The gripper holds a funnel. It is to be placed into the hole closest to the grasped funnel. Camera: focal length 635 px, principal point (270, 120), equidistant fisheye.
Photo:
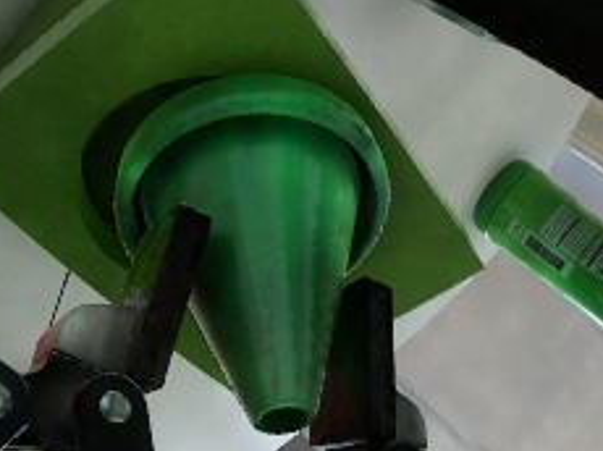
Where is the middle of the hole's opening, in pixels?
(208, 197)

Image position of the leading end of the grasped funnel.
(251, 192)

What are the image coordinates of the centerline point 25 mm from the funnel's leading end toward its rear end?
(260, 258)

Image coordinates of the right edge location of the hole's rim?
(341, 185)

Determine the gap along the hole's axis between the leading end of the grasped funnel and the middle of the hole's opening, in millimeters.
0.6

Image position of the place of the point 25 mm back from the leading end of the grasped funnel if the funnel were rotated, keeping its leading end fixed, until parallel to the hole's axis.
(259, 257)

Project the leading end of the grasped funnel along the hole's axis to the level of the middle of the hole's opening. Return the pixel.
(250, 191)
